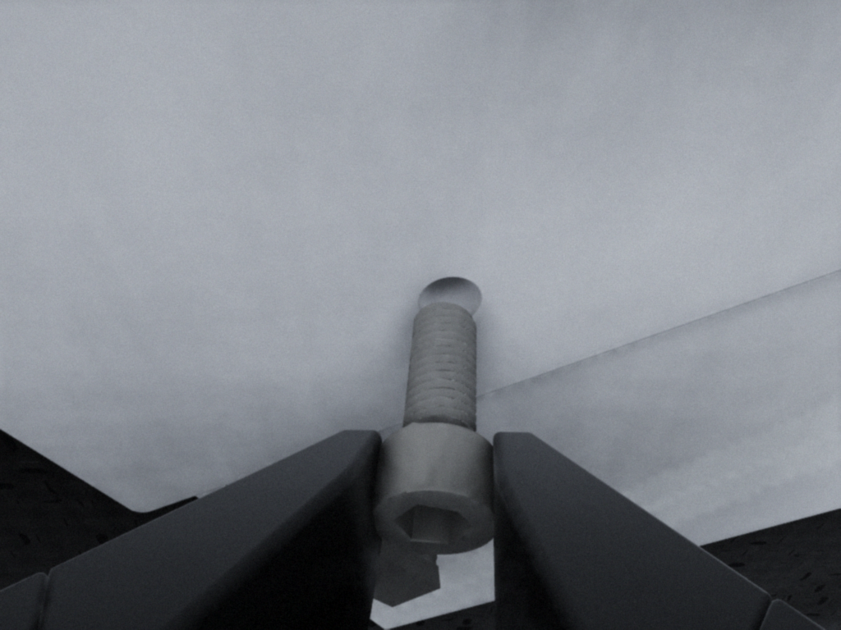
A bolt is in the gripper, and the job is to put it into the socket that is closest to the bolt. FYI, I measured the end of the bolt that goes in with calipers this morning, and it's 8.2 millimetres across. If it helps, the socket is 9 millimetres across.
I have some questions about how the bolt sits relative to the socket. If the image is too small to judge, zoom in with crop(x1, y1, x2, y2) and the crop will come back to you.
crop(230, 110, 680, 560)
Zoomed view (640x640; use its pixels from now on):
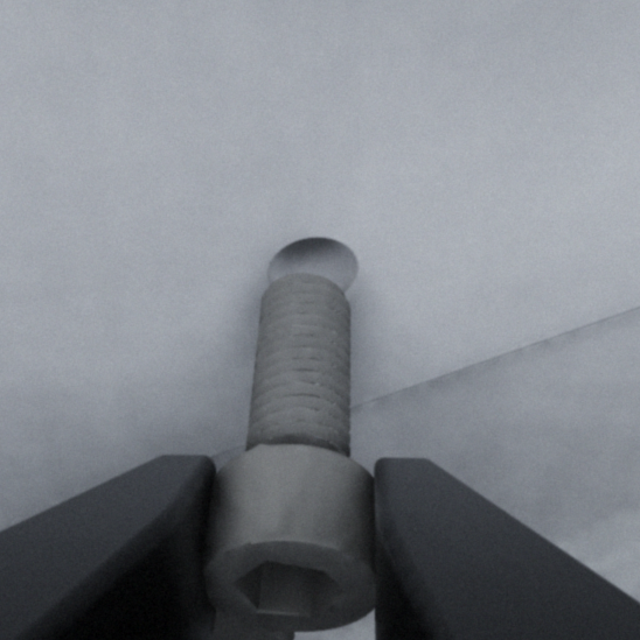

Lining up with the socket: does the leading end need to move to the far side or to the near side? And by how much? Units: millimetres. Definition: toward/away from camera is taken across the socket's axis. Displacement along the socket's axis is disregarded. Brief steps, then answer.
Leading end at (305, 306), socket at (313, 273)
Gap along the axis ≈ 8.1 mm
Pushed straight in, it lands at (296, 248)
Its miss has a component of 27.4 px to the near side
Scale that way ≈ 7.48 px/mm
Offset = 27.4 / 7.48 = 3.7 mm
Answer: Far side, 3.7 mm

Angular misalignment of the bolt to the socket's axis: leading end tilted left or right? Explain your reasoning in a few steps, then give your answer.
Leading end at (305, 306)
20 mm back along its center line: (295, 490)
If it were straight, that would be at (334, 490)
The difference has a component of 38.5 px left
At about 13.24 px/mm, that's 38.5 / 13.24 = 2.9 mm
Its tail end leans asin(2.9 / 20) = 8° that way, so its leading end points right
Answer: Right

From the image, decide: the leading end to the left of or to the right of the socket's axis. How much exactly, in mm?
Left, 1.2 mm

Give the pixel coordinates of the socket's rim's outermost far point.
(318, 304)

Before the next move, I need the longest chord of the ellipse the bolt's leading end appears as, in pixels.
89 px

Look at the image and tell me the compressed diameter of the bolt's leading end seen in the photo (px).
64 px

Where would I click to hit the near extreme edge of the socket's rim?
(307, 239)

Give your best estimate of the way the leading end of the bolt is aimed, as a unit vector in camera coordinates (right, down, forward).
[0.07, -0.69, 0.72]

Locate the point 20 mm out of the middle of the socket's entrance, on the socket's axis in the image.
(340, 431)

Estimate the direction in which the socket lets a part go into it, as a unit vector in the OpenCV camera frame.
[-0.08, -0.69, 0.72]

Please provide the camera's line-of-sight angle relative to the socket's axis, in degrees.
43 degrees

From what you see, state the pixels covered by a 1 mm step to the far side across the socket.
7.3

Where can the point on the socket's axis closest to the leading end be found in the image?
(323, 331)

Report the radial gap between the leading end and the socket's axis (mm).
3.9 mm
